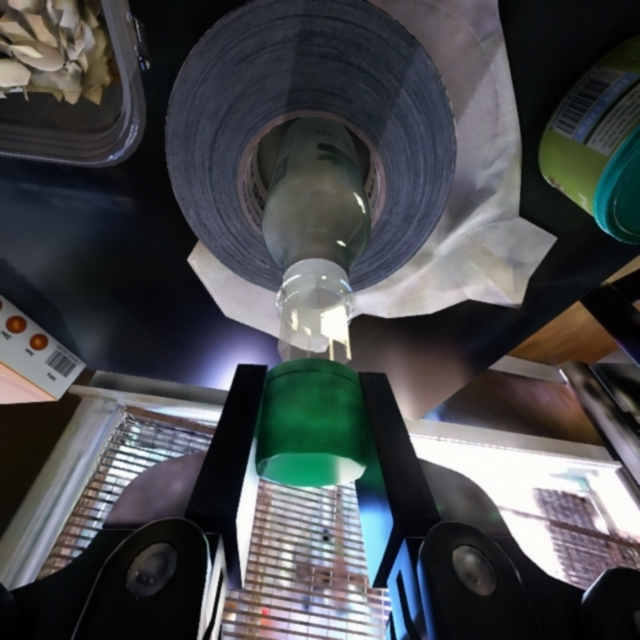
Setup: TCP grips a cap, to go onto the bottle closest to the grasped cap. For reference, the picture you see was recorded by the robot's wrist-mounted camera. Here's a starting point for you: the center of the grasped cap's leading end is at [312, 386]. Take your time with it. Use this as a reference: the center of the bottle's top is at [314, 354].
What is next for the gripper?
It's lined up and straight, so guide it straight on.
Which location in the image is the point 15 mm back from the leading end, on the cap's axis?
[310, 444]
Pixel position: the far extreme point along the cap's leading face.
[311, 409]
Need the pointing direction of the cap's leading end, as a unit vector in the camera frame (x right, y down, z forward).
[0.00, -0.72, 0.69]
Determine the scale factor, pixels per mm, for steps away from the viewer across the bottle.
2.1
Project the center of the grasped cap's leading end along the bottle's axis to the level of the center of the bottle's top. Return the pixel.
[312, 356]
